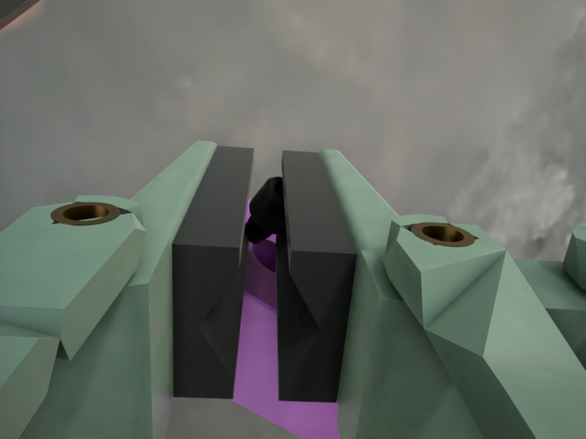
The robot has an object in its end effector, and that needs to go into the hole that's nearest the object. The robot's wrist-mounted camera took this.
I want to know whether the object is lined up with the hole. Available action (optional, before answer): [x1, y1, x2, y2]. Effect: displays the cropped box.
[140, 140, 320, 320]
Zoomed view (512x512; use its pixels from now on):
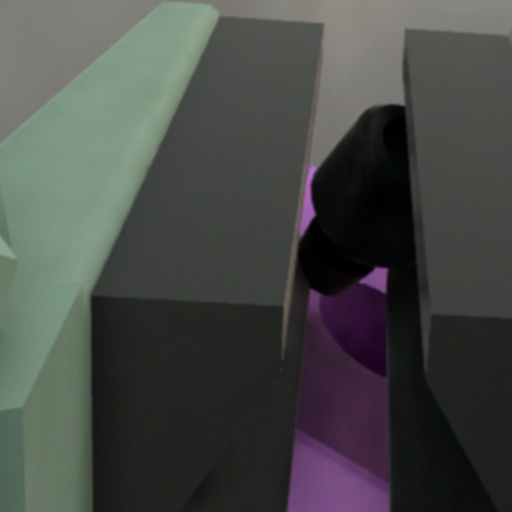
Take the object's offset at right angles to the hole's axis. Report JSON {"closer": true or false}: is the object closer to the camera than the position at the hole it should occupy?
{"closer": true}
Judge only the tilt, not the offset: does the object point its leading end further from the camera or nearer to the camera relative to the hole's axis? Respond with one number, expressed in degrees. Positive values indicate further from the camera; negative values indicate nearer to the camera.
9
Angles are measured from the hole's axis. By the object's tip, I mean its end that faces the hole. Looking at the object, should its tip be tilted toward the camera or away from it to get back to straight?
toward
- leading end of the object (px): [319, 271]
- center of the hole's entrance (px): [377, 329]
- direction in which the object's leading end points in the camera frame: [-0.55, 0.59, 0.59]
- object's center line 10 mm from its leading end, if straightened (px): [391, 177]
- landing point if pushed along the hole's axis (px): [296, 301]
